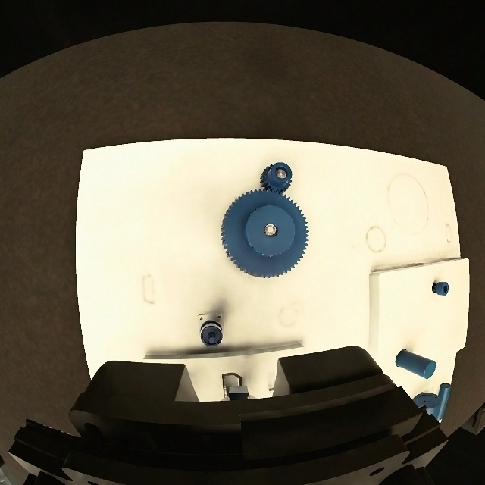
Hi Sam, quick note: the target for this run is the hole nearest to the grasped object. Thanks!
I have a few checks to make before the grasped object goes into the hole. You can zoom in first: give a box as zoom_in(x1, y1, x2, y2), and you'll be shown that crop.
zoom_in(180, 330, 280, 430)
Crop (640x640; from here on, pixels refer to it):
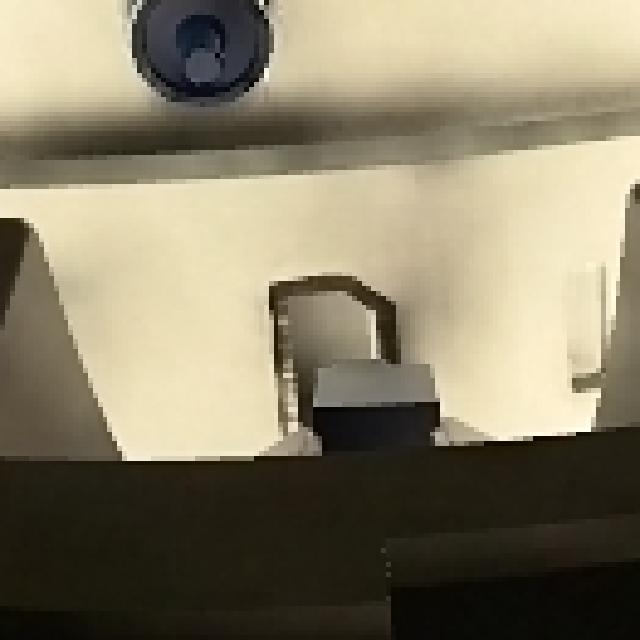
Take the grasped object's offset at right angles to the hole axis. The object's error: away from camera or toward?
Away from the camera.
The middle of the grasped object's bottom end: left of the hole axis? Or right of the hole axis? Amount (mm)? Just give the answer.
right, 2.6 mm
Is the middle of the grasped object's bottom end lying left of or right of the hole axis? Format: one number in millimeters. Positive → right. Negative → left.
2.6
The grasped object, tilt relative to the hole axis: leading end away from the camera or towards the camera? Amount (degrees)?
away, 15°
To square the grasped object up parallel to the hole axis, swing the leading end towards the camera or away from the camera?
towards
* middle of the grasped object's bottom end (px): (377, 431)
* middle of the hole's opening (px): (336, 361)
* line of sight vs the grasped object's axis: 17°
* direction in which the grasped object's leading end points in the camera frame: [-0.03, 0.33, 0.94]
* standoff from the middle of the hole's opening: 7.7 mm
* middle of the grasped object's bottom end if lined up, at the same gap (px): (343, 393)
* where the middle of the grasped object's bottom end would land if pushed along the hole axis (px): (368, 398)
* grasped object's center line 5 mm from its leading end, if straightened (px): (383, 453)
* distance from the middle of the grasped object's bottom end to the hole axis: 6.4 mm
